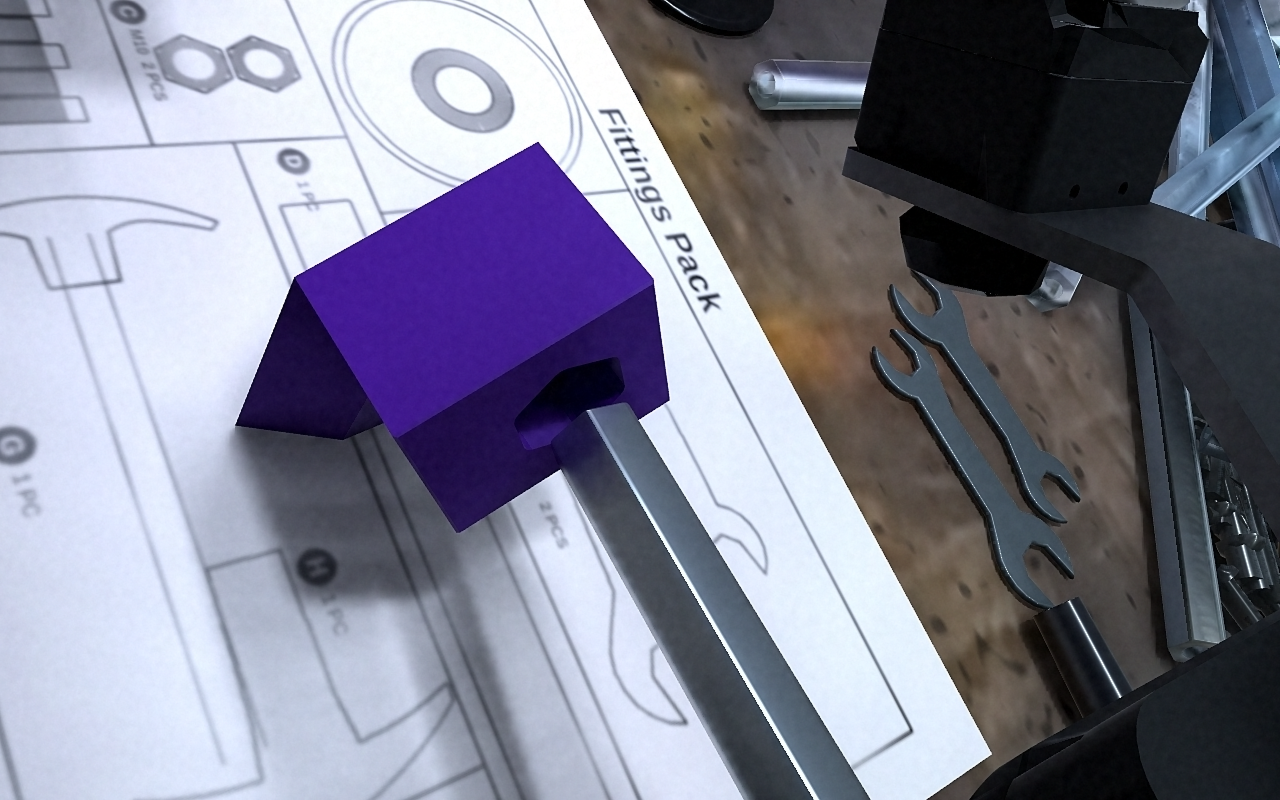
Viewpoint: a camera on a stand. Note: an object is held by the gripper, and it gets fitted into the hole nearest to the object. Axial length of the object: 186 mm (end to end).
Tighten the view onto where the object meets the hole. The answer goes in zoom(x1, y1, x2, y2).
zoom(220, 160, 810, 750)
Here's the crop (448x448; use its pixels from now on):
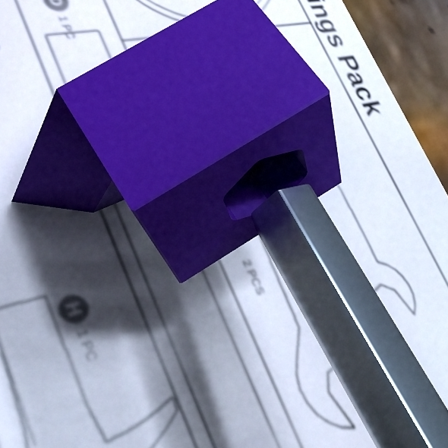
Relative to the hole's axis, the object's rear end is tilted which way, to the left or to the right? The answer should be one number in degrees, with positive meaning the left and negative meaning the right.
5
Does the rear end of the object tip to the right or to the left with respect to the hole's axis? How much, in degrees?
left, 5°
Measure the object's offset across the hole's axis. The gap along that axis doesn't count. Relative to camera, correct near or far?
Near
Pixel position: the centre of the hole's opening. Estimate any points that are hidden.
[266, 185]
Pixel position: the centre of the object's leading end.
[282, 206]
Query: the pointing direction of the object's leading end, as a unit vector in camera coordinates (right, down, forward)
[-0.47, -0.76, 0.45]
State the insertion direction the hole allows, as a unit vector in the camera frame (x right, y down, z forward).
[-0.55, -0.71, 0.44]
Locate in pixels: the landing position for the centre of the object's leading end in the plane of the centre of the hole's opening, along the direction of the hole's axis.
[274, 196]
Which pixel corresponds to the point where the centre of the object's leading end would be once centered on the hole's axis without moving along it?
[274, 196]
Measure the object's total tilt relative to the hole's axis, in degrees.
5°
